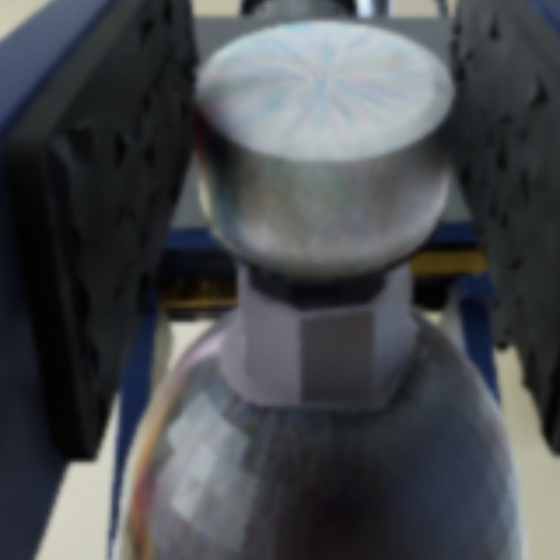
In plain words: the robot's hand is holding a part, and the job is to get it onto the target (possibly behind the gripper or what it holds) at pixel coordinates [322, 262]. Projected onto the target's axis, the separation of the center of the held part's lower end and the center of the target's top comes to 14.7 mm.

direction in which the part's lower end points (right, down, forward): [-0.02, 0.81, 0.58]
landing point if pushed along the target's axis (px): x=323, y=285
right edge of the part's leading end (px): x=443, y=193
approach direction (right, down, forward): [-0.02, 0.92, 0.39]

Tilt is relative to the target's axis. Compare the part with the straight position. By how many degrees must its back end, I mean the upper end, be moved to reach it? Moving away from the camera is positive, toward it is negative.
+12°

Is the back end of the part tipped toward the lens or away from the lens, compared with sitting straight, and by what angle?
Toward the lens, 12°

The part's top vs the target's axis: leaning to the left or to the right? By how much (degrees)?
0°

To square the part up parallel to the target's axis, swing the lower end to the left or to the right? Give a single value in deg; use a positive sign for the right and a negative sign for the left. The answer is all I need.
0
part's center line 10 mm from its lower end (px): x=323, y=133
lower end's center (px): x=323, y=193

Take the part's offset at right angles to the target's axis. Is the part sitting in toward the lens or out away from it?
in

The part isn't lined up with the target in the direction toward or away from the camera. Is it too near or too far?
Too near
